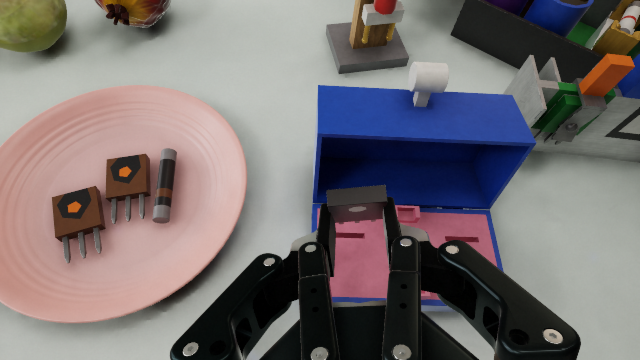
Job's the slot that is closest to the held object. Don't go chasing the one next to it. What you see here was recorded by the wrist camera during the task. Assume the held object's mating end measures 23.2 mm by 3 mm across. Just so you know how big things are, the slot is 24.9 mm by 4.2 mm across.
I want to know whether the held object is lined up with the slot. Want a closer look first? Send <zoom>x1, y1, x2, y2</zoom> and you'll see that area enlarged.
<zoom>280, 140, 410, 270</zoom>
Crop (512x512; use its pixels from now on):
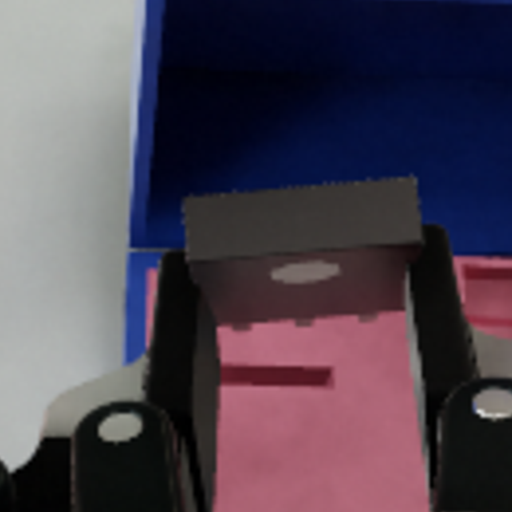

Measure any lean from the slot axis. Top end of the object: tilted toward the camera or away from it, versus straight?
Toward

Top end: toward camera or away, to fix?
away

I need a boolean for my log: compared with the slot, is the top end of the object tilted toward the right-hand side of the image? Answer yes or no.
no

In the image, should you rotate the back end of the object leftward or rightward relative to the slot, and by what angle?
Rightward, 5.2°

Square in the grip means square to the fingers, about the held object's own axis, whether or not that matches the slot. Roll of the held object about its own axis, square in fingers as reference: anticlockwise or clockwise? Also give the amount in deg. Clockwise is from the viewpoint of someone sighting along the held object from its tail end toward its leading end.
anticlockwise, 1.4°

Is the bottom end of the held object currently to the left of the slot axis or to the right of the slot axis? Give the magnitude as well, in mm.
right, 3 mm

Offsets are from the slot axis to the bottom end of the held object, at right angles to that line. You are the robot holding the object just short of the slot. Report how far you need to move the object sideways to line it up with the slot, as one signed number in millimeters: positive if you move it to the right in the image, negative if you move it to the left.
-3 mm

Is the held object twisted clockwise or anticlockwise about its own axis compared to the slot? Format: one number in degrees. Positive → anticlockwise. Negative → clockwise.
4.2

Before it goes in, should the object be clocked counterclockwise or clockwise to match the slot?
clockwise

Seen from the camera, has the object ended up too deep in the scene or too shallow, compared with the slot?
Too shallow

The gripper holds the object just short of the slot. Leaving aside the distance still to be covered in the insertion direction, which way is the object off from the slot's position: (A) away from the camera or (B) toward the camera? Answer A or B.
B

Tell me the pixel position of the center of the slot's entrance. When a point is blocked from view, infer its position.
(265, 375)

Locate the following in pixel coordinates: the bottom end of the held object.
(303, 323)

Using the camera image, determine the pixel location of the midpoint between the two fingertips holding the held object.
(307, 288)

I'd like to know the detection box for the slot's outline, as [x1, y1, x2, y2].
[198, 362, 333, 388]

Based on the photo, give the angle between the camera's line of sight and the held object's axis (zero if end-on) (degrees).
14.3°

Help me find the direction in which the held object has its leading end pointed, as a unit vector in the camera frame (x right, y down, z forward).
[0.10, 0.35, 0.93]

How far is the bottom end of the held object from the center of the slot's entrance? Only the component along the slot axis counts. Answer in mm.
35 mm

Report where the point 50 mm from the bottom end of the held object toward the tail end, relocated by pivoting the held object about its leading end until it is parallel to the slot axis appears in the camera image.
(357, 175)

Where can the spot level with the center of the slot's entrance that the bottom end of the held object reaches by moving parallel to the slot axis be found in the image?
(276, 398)
